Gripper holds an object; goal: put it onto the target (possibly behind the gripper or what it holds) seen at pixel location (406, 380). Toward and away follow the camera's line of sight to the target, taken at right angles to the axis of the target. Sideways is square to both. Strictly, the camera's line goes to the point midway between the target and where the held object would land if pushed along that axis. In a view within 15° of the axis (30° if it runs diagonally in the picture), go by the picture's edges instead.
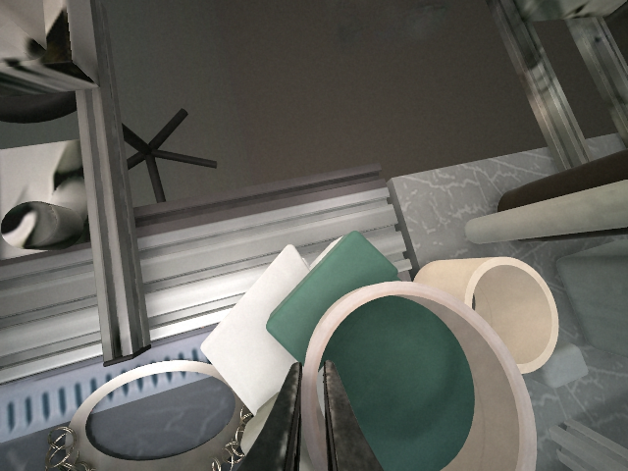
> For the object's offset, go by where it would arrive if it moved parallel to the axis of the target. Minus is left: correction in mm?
4 mm
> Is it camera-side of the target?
Yes.
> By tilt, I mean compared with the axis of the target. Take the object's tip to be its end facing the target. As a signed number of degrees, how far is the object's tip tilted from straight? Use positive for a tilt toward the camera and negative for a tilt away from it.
-11°
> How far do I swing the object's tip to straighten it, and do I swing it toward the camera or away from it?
11°, toward the camera
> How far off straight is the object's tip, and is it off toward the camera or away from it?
11°, away from the camera
